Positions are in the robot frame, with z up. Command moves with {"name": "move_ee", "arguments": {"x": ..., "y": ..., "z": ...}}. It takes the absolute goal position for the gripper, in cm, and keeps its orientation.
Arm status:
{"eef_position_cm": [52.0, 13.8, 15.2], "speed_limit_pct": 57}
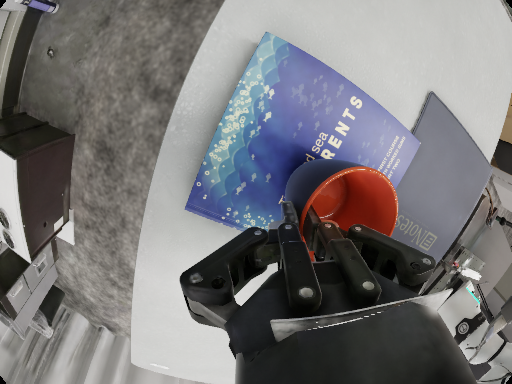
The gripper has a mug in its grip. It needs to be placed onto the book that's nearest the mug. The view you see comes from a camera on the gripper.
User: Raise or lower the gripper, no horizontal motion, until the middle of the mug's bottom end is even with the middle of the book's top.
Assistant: {"name": "move_ee", "arguments": {"x": 52.0, "y": 13.8, "z": 14.2}}

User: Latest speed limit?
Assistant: 57%

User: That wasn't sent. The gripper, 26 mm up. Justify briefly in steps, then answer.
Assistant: Now at [52.0, 13.8, 15.2]
Move by [0.0, 0.0, 2.6]
x: 52.0 + 0.0 = 52.0
y: 13.8 + 0.0 = 13.8
z: 15.2 + 2.6 = 17.8
Answer: {"name": "move_ee", "arguments": {"x": 52.0, "y": 13.8, "z": 17.8}}
